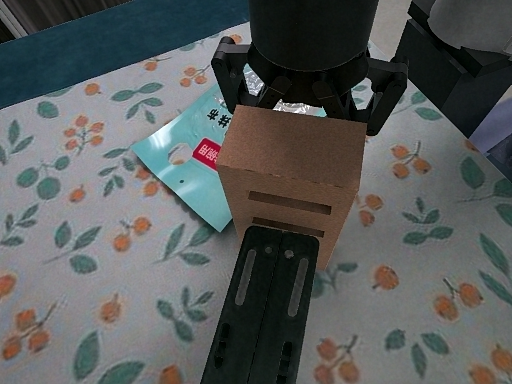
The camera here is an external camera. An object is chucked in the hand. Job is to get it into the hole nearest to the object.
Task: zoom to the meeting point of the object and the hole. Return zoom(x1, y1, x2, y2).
zoom(180, 114, 450, 384)
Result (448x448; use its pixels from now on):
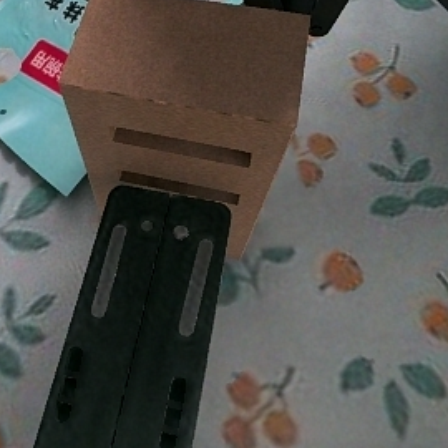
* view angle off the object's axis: 66.9°
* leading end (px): (171, 199)
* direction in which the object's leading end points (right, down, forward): [0.25, -0.84, 0.48]
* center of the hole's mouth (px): (177, 187)
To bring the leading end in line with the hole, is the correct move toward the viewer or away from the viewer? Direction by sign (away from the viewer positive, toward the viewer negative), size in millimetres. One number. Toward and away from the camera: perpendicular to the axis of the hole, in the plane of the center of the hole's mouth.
-2.3
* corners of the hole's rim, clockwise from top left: (116, 168), (240, 194), (237, 205), (119, 180)
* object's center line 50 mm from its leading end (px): (148, 298)
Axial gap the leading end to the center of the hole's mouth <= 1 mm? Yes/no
no
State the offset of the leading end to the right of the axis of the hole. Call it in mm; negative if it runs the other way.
-1.3
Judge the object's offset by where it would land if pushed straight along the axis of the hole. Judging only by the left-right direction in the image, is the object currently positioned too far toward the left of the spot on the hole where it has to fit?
Yes
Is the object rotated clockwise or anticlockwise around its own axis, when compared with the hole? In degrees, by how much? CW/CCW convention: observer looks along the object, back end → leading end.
anticlockwise, 4.0°
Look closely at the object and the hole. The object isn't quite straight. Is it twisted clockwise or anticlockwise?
anticlockwise
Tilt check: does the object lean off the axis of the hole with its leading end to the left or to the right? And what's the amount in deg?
right, 0.2°
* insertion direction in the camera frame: [0.25, -0.86, 0.45]
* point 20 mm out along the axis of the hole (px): (168, 224)
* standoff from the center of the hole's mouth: 6.0 mm
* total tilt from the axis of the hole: 2.2°
